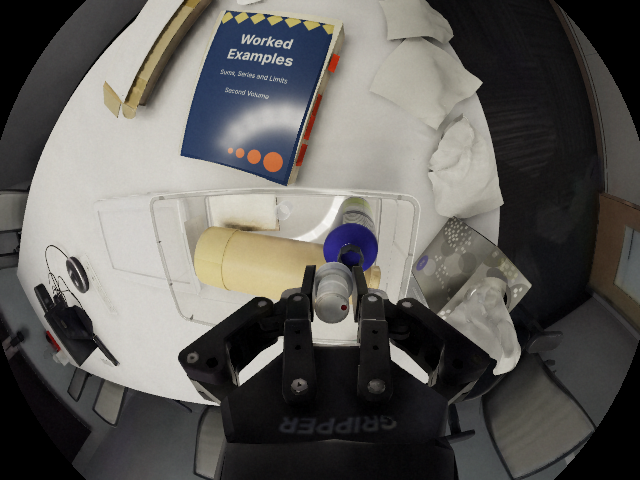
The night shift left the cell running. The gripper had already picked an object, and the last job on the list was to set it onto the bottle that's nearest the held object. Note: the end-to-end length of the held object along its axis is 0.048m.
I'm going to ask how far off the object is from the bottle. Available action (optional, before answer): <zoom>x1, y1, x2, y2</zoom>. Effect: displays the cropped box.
<zoom>260, 210, 410, 360</zoom>
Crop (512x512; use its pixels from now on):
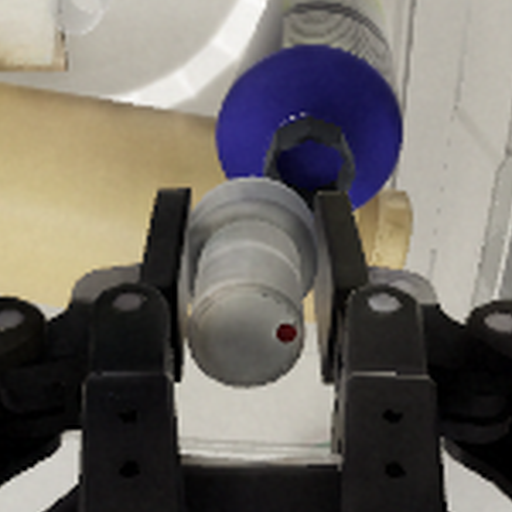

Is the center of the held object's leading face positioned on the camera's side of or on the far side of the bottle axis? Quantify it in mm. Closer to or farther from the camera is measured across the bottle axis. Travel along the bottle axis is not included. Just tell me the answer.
0.2 mm to the far side

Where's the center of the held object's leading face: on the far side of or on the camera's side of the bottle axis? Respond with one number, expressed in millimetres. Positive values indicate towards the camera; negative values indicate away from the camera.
-0.2

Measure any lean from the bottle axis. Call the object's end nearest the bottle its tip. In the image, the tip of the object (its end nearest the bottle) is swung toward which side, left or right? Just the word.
left

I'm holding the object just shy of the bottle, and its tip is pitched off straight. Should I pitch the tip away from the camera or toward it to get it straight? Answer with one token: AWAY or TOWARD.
TOWARD

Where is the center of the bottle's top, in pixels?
(310, 177)

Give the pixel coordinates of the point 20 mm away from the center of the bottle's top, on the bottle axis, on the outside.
(312, 217)

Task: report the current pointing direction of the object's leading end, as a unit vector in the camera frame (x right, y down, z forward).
[0.04, -0.16, 0.99]

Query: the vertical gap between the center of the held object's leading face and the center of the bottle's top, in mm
29.5

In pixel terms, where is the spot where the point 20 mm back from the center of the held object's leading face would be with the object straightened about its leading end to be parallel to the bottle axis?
(246, 293)

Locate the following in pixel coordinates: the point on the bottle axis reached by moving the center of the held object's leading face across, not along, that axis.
(313, 239)

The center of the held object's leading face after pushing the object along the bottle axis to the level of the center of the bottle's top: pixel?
(255, 177)

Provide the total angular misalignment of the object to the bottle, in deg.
13
